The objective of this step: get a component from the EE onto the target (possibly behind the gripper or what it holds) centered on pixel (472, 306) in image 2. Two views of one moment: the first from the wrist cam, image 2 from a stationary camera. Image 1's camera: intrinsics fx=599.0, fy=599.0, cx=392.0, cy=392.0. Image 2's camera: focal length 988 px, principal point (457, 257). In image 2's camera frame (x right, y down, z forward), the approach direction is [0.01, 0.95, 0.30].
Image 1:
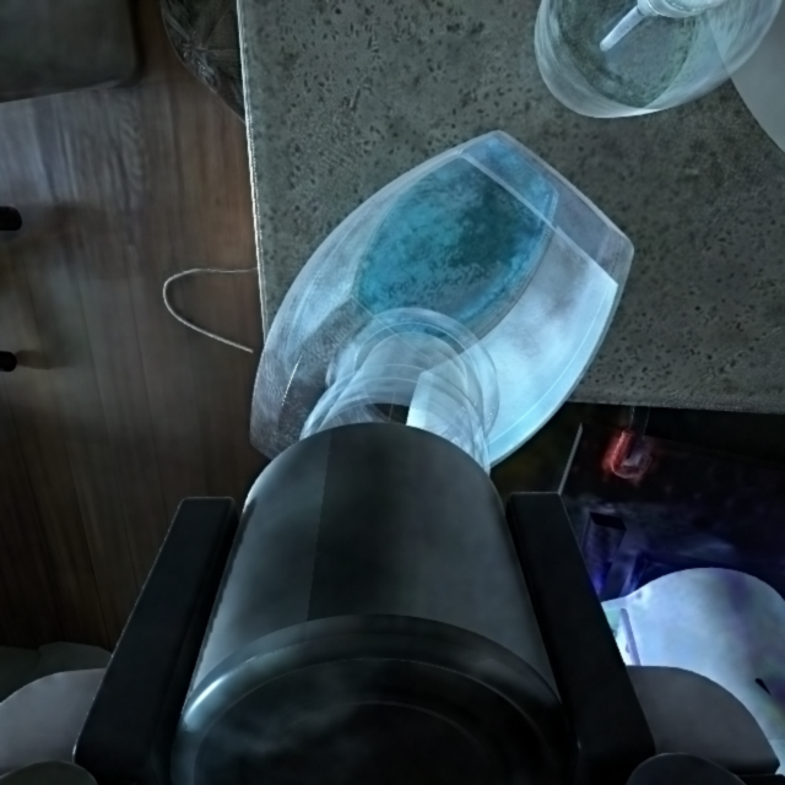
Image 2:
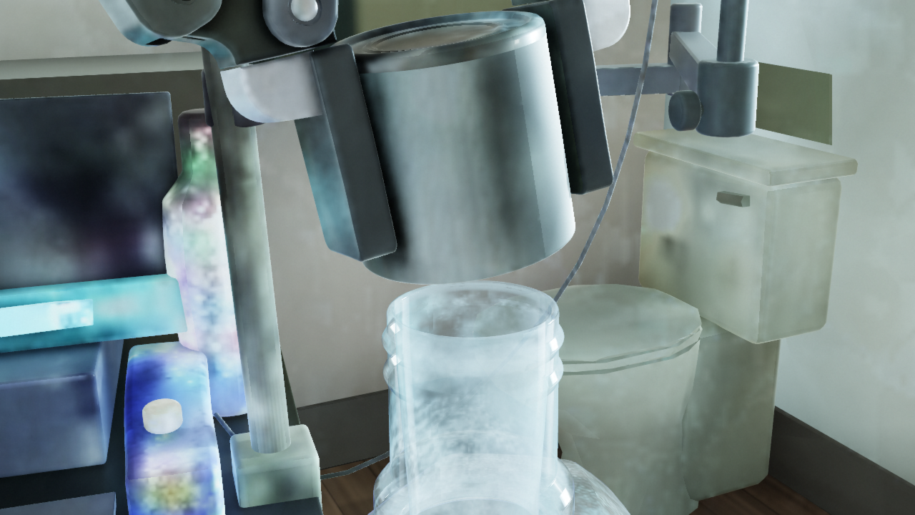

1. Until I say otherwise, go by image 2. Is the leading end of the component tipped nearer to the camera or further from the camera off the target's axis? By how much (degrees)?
further, 4 degrees

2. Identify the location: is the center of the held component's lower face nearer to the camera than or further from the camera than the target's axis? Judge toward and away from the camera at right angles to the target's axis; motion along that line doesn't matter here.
further

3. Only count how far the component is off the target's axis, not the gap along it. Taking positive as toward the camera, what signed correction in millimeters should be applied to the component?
+2.5 mm

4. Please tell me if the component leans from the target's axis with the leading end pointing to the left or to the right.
right

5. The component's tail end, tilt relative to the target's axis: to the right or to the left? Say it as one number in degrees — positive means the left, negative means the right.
8
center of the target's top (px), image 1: (387, 482)
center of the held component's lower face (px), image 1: (374, 537)
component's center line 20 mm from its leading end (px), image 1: (373, 628)
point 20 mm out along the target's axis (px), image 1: (368, 551)
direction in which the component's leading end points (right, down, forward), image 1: [-0.02, -0.38, 0.92]
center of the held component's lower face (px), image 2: (467, 241)
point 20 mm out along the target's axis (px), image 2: (472, 210)
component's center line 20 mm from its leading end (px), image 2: (452, 145)
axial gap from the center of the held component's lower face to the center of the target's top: 12.8 mm
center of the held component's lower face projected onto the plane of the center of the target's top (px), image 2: (468, 302)
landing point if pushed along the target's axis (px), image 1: (385, 495)

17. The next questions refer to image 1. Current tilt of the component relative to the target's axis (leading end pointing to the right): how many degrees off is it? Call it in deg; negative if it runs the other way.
-9

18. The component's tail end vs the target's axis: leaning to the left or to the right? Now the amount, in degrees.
right, 9 degrees
